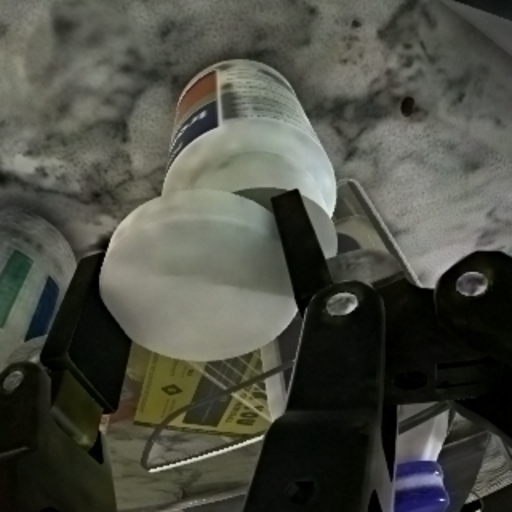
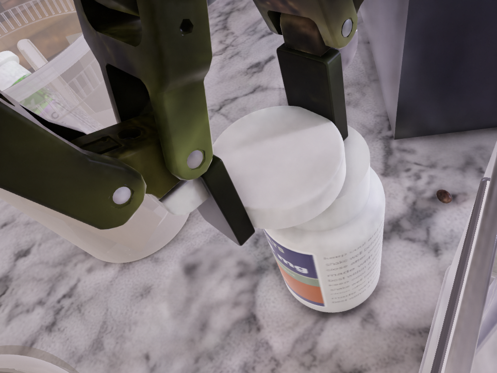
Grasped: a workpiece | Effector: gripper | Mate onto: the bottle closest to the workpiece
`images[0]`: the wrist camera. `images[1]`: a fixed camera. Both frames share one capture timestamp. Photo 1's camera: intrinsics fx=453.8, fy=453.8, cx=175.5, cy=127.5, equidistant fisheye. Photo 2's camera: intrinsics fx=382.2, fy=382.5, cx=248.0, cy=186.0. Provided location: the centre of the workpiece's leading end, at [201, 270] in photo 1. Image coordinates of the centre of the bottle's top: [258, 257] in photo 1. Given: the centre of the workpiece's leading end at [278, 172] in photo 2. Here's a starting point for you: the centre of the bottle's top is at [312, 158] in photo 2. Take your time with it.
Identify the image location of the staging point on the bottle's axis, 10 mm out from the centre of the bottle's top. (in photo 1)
[262, 284]
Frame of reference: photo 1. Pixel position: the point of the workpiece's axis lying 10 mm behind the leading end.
[200, 298]
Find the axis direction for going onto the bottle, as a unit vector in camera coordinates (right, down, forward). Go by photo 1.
[0.06, -0.40, 0.92]
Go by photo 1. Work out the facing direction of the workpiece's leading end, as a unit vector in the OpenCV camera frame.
[0.07, -0.38, 0.92]
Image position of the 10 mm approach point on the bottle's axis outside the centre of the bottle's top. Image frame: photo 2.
[309, 139]
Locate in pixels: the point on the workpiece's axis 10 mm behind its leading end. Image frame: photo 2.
[272, 154]
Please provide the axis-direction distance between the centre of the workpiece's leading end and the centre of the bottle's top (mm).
3.0 mm
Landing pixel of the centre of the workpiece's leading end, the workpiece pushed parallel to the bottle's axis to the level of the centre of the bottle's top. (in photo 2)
[279, 178]
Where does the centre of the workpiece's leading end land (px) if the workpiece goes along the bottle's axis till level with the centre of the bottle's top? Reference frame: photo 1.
[201, 262]
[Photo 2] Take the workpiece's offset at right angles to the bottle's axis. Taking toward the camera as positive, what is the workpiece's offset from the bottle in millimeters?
5.9 mm
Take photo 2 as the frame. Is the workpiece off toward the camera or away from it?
toward
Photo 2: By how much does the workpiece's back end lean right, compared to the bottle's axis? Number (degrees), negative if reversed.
-1
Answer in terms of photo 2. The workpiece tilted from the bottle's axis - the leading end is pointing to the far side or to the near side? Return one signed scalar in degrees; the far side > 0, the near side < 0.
-1
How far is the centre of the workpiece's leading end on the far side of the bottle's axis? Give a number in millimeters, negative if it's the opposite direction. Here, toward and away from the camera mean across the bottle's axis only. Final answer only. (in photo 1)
0.4
